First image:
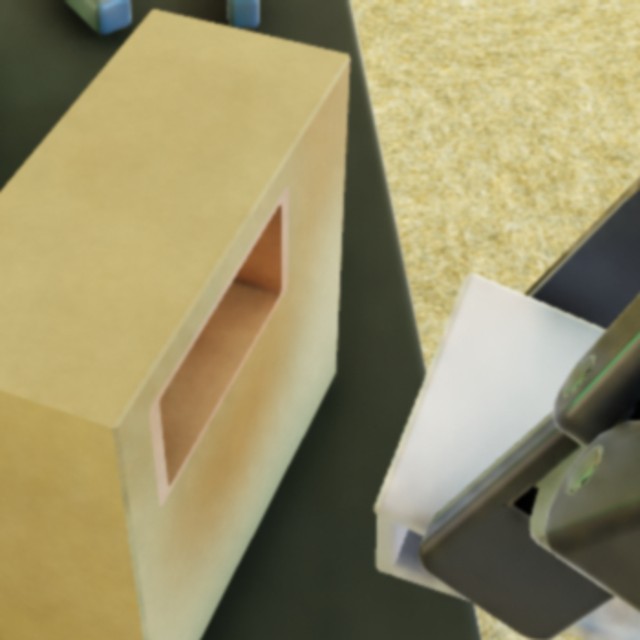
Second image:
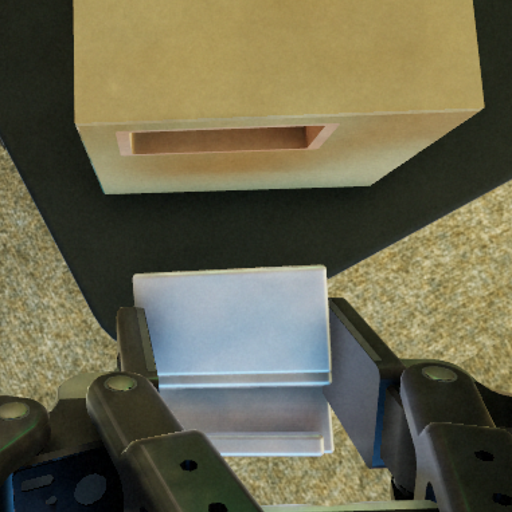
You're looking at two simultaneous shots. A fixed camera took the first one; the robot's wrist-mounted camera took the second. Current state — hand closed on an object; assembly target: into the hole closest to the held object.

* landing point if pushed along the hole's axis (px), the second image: (222, 145)
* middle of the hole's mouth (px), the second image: (222, 140)
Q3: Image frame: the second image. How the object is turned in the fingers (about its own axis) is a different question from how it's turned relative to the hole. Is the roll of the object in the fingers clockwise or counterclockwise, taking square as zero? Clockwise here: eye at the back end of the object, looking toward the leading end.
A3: counterclockwise
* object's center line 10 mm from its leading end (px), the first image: (485, 436)
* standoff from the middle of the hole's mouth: 31 mm
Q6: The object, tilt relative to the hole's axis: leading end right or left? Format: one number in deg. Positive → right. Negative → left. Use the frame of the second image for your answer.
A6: -1
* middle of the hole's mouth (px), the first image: (226, 341)
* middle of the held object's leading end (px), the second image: (227, 271)
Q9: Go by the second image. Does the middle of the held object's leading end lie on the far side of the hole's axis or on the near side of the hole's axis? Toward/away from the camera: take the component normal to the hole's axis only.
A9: far side
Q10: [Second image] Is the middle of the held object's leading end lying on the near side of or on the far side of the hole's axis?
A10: far side
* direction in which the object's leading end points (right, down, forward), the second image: [-0.03, -0.98, 0.17]
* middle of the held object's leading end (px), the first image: (419, 416)
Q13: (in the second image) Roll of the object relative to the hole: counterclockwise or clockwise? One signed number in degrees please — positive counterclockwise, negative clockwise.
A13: +7
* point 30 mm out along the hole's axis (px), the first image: (414, 399)
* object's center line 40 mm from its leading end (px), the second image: (238, 447)
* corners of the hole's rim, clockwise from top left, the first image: (281, 201), (281, 293), (168, 489), (159, 400)
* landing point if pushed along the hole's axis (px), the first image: (227, 357)
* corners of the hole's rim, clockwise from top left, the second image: (128, 132), (325, 125), (307, 148), (132, 154)
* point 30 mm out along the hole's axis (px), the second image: (228, 266)
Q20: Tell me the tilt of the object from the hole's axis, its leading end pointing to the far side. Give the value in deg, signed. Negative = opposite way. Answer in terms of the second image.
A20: 0
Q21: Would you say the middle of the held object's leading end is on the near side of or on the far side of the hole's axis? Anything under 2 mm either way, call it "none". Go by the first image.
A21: far side
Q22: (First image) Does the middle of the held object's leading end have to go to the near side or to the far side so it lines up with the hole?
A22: near side
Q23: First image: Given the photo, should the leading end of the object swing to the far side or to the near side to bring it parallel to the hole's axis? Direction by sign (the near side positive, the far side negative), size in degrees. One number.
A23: 0
